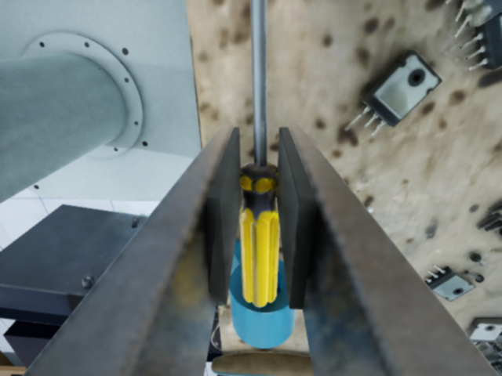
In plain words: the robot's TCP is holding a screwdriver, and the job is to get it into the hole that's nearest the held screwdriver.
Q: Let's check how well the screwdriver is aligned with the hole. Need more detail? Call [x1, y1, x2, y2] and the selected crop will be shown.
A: [150, 156, 370, 376]
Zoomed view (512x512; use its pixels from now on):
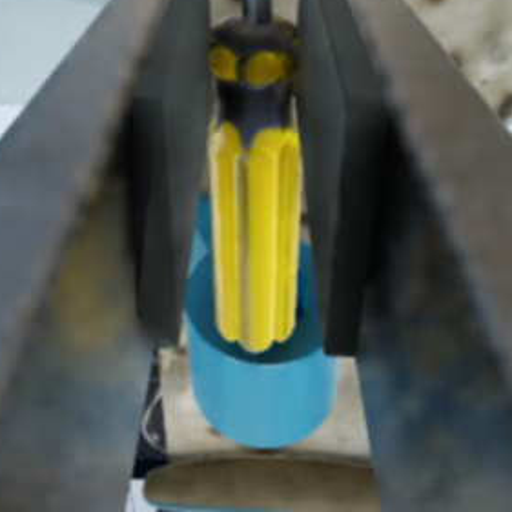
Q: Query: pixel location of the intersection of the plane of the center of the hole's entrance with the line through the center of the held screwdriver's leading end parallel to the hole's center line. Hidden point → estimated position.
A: (255, 333)
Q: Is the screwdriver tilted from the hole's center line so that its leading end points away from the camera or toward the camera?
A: toward
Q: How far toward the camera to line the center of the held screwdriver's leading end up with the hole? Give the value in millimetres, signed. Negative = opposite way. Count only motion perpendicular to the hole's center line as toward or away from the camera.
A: -11
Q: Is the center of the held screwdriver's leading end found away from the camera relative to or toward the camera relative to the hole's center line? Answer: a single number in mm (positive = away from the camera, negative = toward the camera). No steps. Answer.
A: -11
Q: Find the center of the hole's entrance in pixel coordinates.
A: (264, 291)
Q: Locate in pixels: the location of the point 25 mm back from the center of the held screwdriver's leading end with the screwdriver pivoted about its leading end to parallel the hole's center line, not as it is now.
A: (255, 235)
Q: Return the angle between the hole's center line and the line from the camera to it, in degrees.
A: 40
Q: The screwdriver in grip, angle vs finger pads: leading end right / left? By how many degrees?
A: 1° right
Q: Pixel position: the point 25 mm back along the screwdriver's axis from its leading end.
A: (254, 231)
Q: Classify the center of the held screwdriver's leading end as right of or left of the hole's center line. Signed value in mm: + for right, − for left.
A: -2
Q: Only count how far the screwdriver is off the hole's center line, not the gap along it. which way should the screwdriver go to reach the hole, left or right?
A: right
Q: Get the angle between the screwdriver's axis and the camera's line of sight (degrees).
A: 40
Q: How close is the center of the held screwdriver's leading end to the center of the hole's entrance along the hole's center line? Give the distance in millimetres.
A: 4 mm
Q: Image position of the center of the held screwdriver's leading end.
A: (255, 322)
